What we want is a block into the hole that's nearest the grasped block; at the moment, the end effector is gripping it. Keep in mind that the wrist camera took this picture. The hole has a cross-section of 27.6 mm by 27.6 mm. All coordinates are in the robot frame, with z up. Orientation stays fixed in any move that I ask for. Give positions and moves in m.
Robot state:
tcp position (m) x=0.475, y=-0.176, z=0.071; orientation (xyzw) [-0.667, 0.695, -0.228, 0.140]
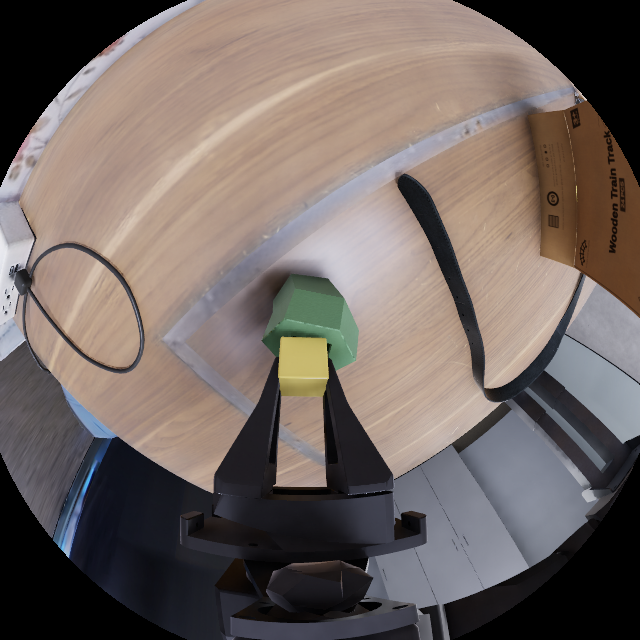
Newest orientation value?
[-0.667, 0.695, -0.228, 0.140]

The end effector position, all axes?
x=0.475, y=-0.176, z=0.071
